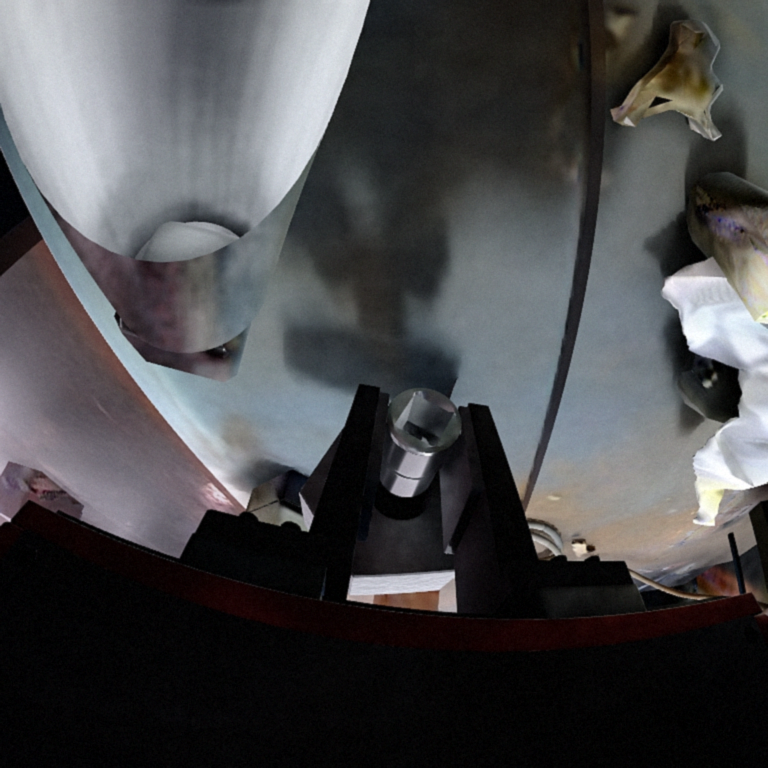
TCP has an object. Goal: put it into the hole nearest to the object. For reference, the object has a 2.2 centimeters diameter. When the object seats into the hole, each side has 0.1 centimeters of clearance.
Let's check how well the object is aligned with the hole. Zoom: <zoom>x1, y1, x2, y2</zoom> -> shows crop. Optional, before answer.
<zoom>280, 360, 470, 550</zoom>
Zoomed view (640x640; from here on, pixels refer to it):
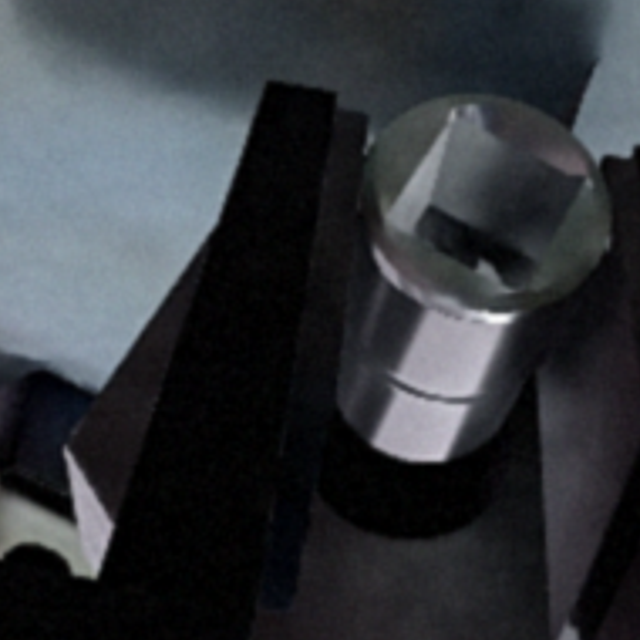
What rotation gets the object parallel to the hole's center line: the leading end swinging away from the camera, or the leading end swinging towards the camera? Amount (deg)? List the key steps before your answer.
If it were straight, the object would be seen about 30° from end-on
It's seen about 25° from end-on
Its back end leans 30 - 25 = 5° towards the camera, so its leading end points away from the camera
Answer: Towards, 5 degrees
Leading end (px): (422,378)
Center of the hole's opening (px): (405,440)
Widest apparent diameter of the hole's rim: 215 px
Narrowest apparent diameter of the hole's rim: 189 px
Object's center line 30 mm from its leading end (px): (471,242)
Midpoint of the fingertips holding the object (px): (458,248)
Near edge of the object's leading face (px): (394,459)
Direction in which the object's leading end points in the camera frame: [-0.10, 0.59, 0.80]
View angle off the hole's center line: 27 degrees
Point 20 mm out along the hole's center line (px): (435,353)
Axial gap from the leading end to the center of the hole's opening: 8.4 mm
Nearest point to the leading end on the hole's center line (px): (416,406)
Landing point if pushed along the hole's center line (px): (410,413)
